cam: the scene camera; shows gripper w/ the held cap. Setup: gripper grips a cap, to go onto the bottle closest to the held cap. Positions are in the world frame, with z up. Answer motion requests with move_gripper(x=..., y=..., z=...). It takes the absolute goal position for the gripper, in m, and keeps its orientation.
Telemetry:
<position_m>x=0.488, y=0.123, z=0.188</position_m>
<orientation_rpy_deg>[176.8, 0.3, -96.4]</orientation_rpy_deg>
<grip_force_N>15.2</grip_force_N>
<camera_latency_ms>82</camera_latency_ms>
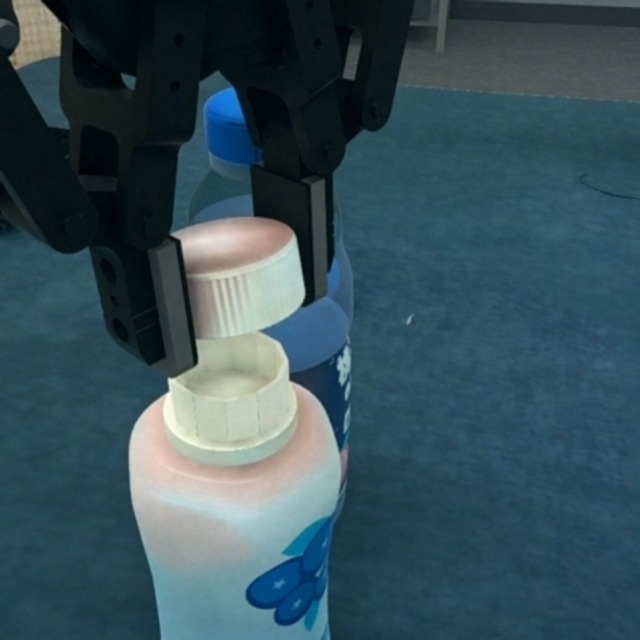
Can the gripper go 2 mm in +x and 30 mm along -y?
move_gripper(x=0.490, y=0.093, z=0.188)

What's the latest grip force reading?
15.2 N

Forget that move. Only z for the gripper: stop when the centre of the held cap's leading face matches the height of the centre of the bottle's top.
move_gripper(x=0.488, y=0.123, z=0.167)
